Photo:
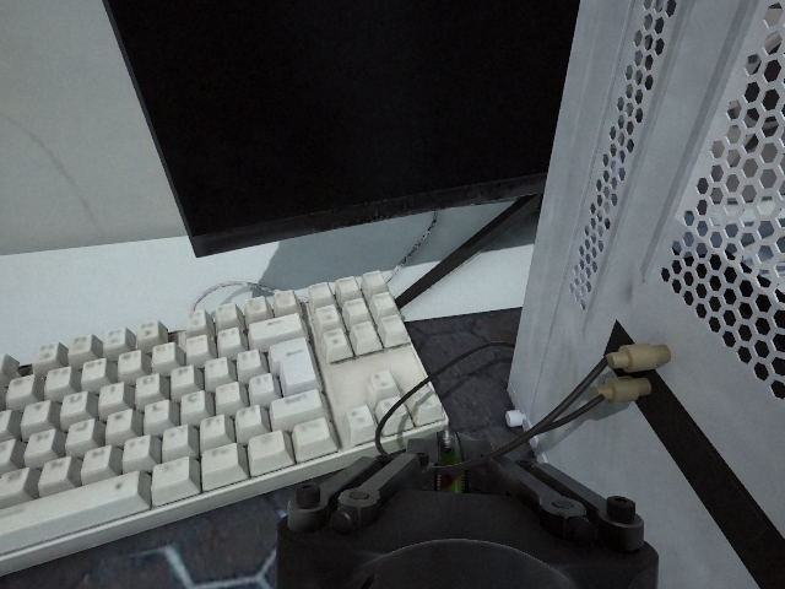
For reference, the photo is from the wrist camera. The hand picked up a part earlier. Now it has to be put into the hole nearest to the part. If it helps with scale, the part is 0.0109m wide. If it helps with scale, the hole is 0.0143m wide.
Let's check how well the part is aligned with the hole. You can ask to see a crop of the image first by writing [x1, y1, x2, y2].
[380, 390, 510, 520]
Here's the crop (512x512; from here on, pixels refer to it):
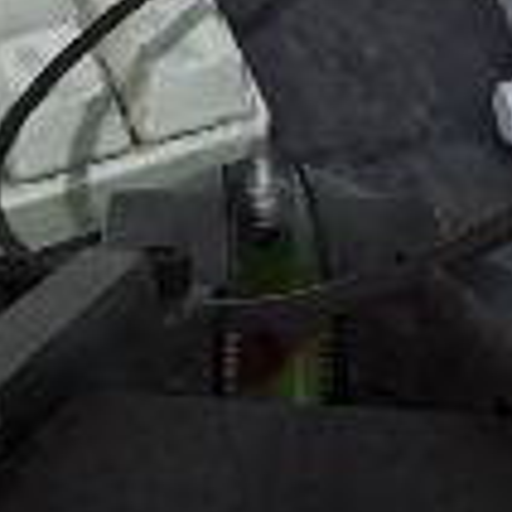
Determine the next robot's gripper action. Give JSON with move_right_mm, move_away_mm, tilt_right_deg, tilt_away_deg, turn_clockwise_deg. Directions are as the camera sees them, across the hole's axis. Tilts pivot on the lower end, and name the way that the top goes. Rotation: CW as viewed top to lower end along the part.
{"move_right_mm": -2.3, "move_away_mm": -8.5, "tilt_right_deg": 0, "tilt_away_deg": -5, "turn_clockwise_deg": 0}
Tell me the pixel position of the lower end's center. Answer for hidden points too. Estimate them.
(259, 217)
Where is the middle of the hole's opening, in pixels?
(233, 331)
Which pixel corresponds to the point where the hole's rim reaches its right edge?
(292, 338)
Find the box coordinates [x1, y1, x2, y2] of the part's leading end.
[214, 181, 304, 256]
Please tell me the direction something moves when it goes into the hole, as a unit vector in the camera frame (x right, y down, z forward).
[0.03, 0.77, 0.63]
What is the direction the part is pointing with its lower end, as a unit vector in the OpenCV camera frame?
[0.02, 0.82, 0.57]
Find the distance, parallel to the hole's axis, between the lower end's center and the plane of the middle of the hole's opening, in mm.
12.1 mm
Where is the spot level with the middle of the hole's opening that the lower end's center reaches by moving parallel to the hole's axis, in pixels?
(255, 272)
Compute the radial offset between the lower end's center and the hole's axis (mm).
8.8
